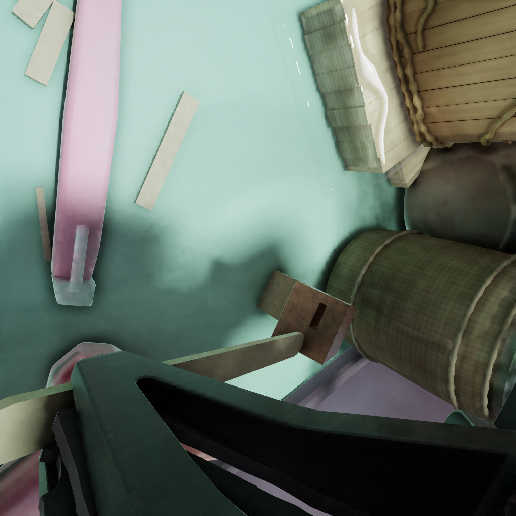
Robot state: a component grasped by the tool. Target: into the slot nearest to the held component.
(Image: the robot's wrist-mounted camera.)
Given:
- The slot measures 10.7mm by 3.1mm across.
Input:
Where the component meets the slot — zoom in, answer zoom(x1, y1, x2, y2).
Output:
zoom(230, 290, 370, 430)
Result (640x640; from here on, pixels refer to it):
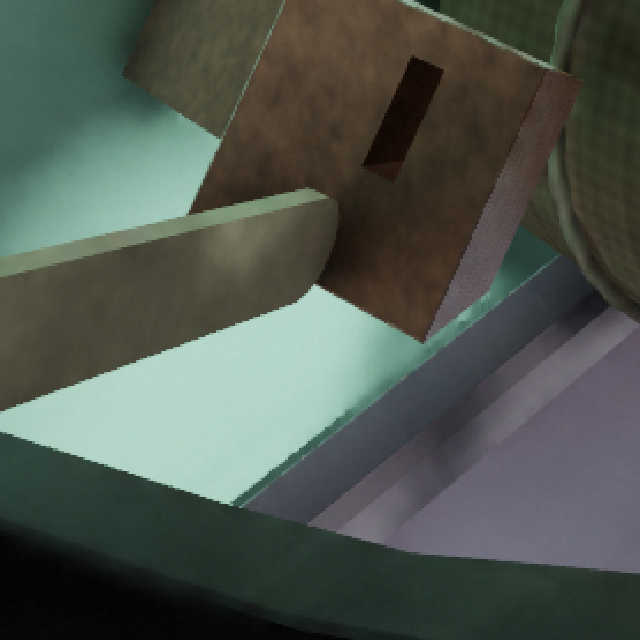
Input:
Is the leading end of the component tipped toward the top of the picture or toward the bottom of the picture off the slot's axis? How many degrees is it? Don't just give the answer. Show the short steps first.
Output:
Leading end at (324, 238)
30 mm back along its center line: (160, 287)
If it were straight, that would be at (234, 266)
The difference has a component of 23.9 px toward the bottom of the picture
At about 14.39 px/mm, that's 23.9 / 14.39 = 1.7 mm
Its rear end leans asin(1.7 / 30) = 3° that way, so its leading end points toward the top of the picture
=> up, 3°
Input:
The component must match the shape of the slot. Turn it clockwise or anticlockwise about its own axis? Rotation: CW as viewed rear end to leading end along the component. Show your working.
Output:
Across its leading end, its midline runs from (313, 273) to (335, 203)
Matched to the slot, that would run from (310, 272) to (338, 205)
So it's rolled about 5° anticlockwise
=> clockwise
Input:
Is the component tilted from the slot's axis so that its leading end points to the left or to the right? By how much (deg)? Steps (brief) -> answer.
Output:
Leading end at (324, 238)
30 mm back along its center line: (160, 287)
If it were straight, that would be at (234, 266)
The difference has a component of 76.1 px to the left
At about 13.38 px/mm, that's 76.1 / 13.38 = 5.7 mm
Its rear end leans asin(5.7 / 30) = 11° that way, so its leading end points to the right
=> right, 11°
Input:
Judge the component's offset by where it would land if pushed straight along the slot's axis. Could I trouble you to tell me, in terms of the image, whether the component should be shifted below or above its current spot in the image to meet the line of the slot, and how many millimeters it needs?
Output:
Above, 10.4 mm
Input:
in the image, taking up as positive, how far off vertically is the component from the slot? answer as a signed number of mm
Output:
-10.4 mm
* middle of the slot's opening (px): (403, 118)
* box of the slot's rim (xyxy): [361, 55, 444, 182]
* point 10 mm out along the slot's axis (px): (382, 118)
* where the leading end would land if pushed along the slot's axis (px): (325, 238)
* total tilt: 11°
